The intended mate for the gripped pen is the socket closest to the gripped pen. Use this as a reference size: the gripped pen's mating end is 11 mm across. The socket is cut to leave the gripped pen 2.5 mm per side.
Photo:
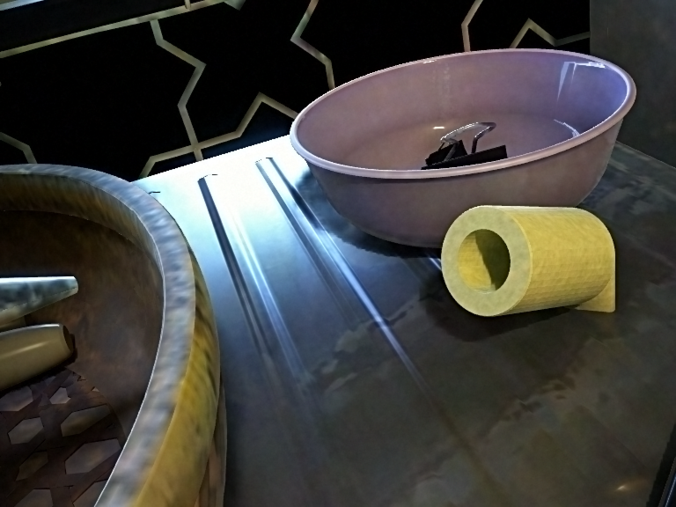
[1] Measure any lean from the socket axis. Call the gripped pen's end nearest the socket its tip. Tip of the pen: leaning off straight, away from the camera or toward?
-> Away
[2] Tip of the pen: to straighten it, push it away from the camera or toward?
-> Toward
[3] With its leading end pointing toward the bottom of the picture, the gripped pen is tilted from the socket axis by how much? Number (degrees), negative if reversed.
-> -9
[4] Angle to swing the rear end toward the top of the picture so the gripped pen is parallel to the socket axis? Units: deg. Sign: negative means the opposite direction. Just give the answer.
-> 9
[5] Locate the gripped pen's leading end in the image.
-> (73, 284)
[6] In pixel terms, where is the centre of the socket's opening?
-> (483, 261)
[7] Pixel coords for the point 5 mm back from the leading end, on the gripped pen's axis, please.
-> (41, 292)
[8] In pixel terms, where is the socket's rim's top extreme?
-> (480, 228)
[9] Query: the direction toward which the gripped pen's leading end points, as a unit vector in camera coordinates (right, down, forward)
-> [0.67, -0.18, 0.72]
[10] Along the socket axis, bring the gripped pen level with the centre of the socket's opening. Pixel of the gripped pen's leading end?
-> (483, 260)
